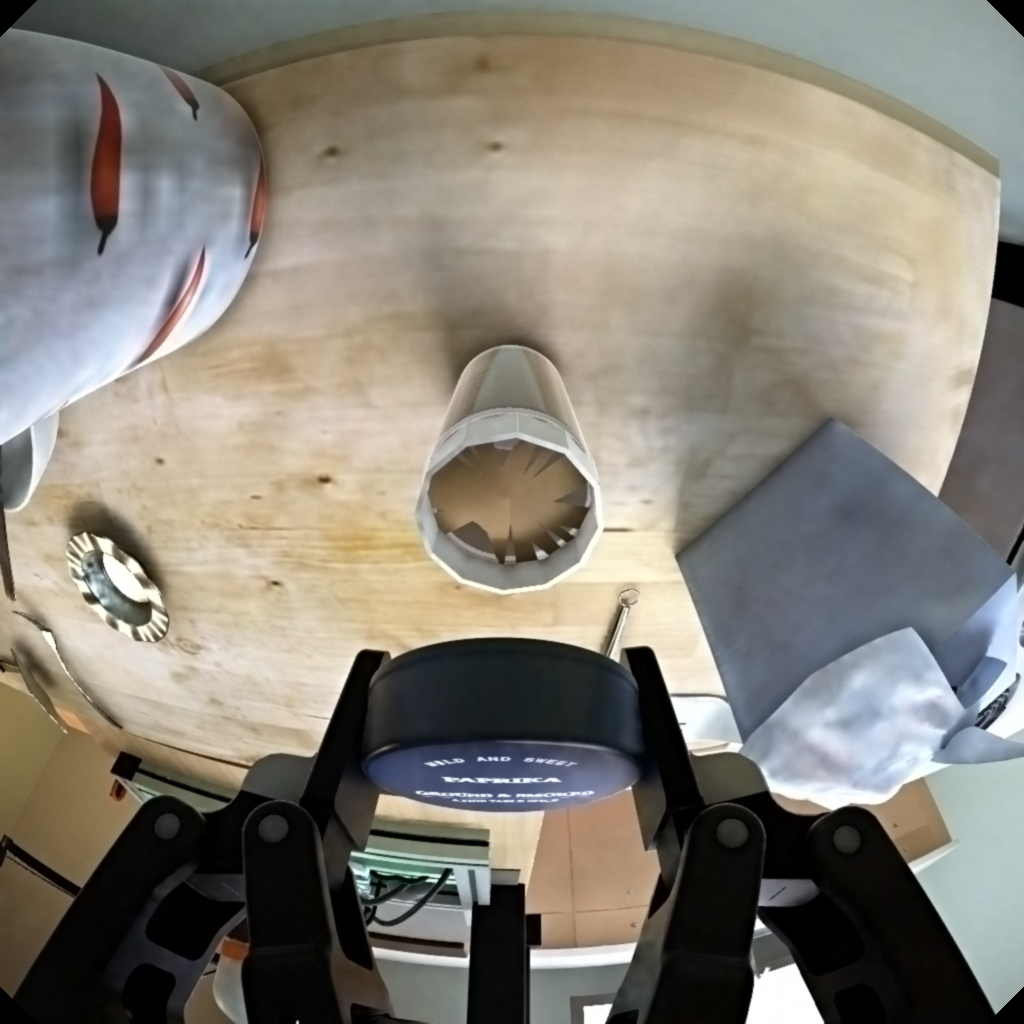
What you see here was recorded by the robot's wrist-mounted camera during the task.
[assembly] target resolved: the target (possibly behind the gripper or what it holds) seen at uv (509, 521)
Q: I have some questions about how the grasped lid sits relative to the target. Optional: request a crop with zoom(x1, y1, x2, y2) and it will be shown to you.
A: zoom(260, 270, 840, 850)
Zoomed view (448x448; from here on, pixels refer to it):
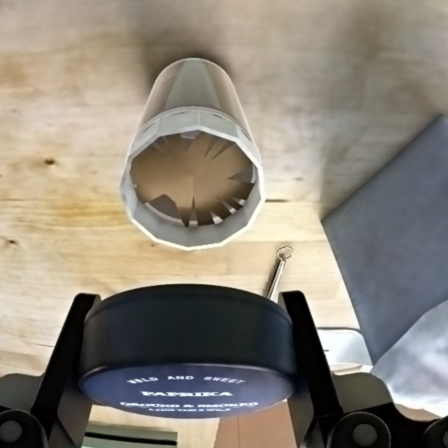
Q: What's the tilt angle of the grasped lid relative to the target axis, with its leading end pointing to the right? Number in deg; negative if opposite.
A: -0.9
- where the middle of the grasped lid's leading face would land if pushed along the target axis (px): [191, 235]
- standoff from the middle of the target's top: 41.4 mm
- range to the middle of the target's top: 11.5 cm
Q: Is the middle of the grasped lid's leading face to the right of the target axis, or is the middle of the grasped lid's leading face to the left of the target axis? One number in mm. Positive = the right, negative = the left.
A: -0.2
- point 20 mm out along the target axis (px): [191, 235]
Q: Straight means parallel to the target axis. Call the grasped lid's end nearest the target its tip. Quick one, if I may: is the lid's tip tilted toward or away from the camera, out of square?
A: Toward
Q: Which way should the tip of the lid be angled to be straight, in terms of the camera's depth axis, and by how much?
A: Away from the camera, 11.2°
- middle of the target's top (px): [192, 194]
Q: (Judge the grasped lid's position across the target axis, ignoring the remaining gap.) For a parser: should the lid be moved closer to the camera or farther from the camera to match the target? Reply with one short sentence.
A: It should be moved closer to the camera.
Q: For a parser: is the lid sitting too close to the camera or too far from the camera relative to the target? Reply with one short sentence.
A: It is too far from the camera.
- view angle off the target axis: 32.5 degrees
